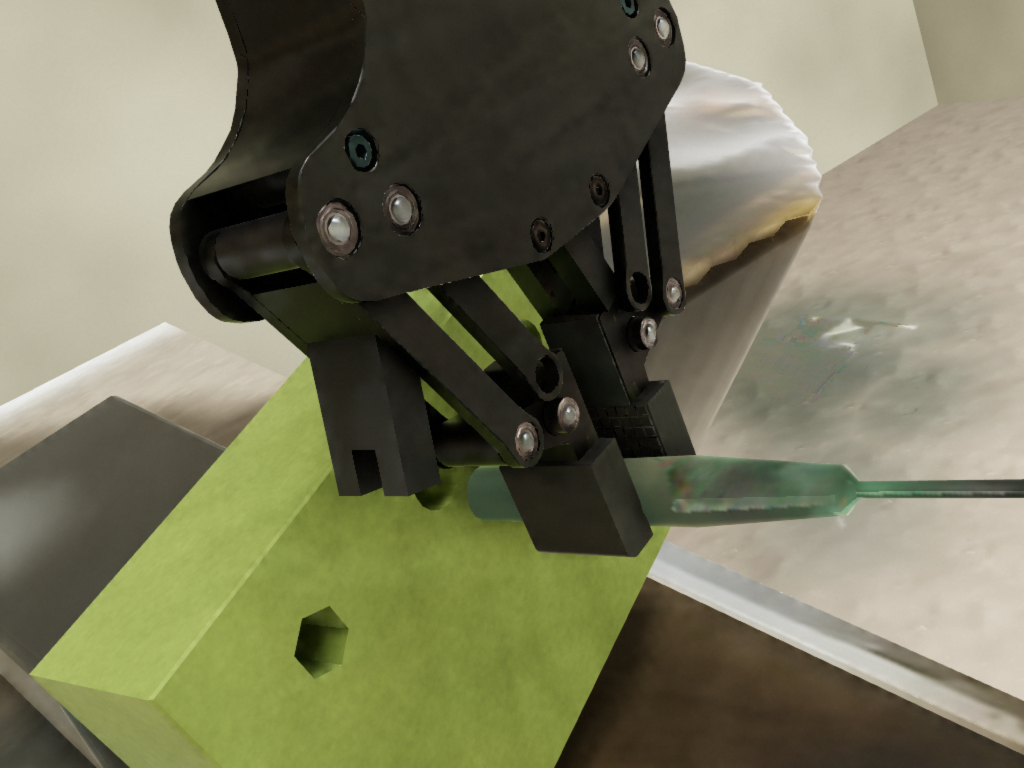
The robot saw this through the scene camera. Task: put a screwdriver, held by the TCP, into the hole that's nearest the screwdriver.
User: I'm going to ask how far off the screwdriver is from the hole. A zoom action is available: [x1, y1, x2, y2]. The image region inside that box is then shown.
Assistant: [330, 390, 510, 570]
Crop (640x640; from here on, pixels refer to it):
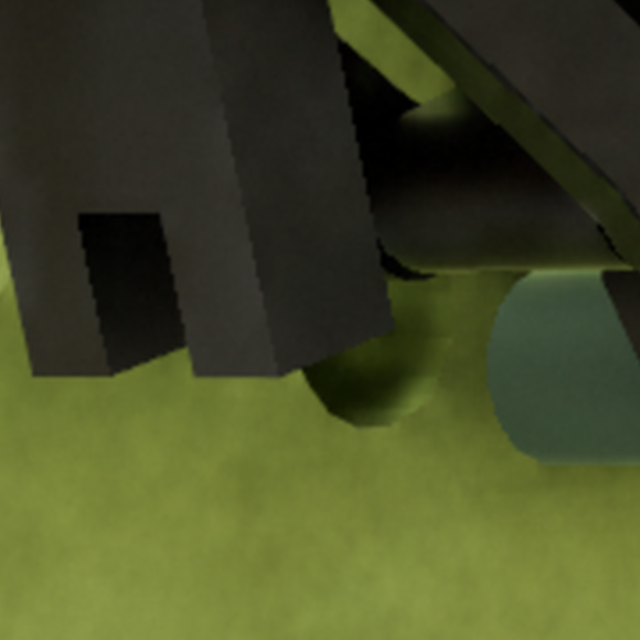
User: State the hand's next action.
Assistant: Move the screwdriver 2.7 mm toward the top of the picture and 5.3 mm nearer to the camera. Then slide it straight in.
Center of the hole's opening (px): (374, 313)
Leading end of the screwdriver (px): (538, 365)
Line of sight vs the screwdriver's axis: 48 degrees
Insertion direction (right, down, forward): [-0.76, 0.07, 0.64]
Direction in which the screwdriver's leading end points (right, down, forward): [-0.76, 0.07, 0.64]
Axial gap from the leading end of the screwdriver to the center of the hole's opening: 6.4 mm
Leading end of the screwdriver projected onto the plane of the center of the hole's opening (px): (446, 366)
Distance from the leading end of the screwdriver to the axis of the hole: 6.0 mm
